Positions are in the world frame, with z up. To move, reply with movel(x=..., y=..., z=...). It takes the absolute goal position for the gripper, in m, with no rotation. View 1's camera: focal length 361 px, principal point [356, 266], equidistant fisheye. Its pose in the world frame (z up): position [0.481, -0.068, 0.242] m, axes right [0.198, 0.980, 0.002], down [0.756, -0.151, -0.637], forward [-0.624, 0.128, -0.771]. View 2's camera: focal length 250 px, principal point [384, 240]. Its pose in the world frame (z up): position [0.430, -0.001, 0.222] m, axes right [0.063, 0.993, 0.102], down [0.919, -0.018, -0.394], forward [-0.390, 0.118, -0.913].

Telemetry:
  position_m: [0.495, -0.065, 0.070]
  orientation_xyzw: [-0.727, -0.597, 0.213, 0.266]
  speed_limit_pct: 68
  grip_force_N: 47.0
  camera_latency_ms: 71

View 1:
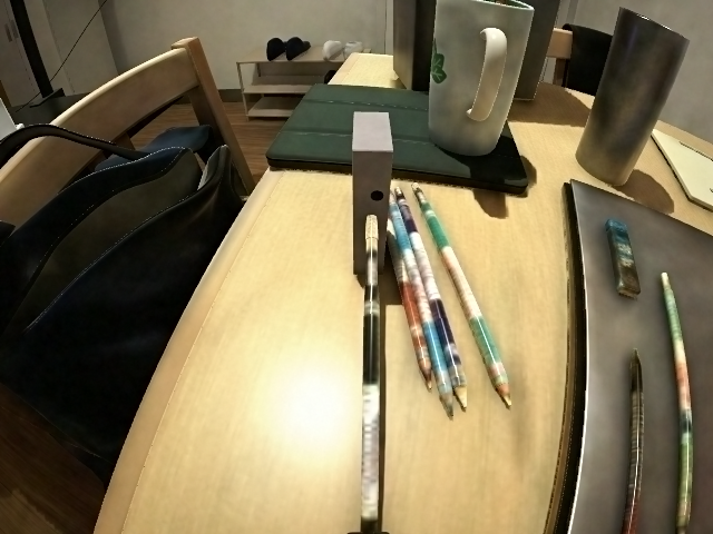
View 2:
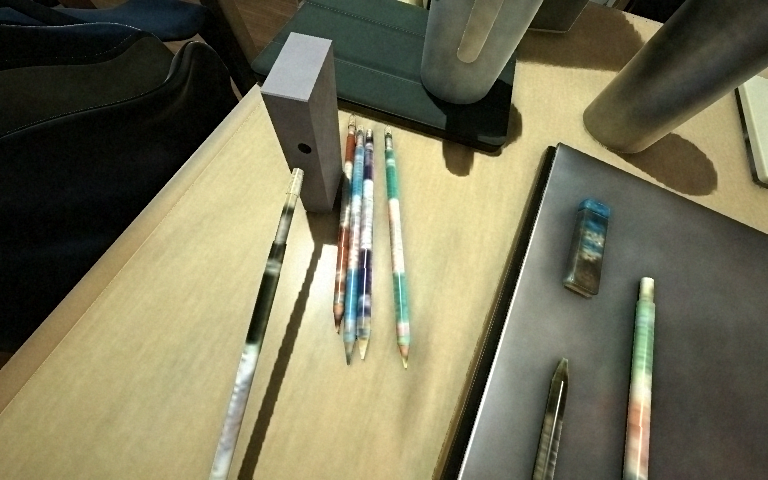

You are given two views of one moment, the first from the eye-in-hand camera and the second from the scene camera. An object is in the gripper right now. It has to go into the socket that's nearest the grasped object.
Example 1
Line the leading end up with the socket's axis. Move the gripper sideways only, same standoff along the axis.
movel(x=0.496, y=-0.062, z=0.079)
